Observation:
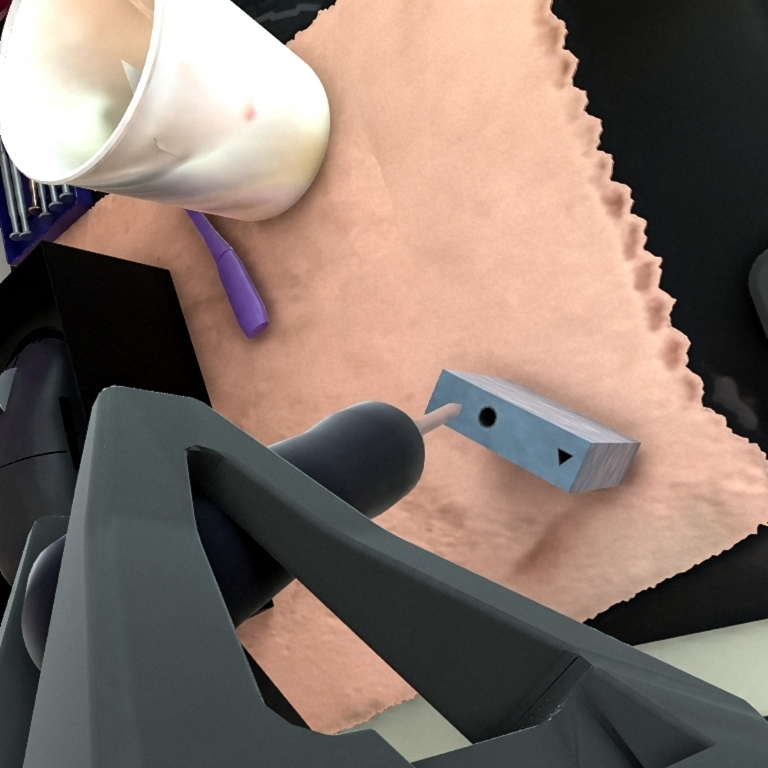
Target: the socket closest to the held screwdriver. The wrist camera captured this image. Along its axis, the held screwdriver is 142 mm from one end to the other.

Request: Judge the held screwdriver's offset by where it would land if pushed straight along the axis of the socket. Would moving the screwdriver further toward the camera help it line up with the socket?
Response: Yes
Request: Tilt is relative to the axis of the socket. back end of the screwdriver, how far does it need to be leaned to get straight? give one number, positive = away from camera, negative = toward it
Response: +13°
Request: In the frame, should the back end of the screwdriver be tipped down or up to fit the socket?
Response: up
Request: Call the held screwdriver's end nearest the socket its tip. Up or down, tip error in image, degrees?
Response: Up 11°
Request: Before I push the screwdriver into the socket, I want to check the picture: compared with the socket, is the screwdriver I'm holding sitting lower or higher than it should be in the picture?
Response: higher
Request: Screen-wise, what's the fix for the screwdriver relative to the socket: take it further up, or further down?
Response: Take it further down on the screen.
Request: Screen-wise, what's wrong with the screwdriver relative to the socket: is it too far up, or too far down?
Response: It's too far up on the screen.
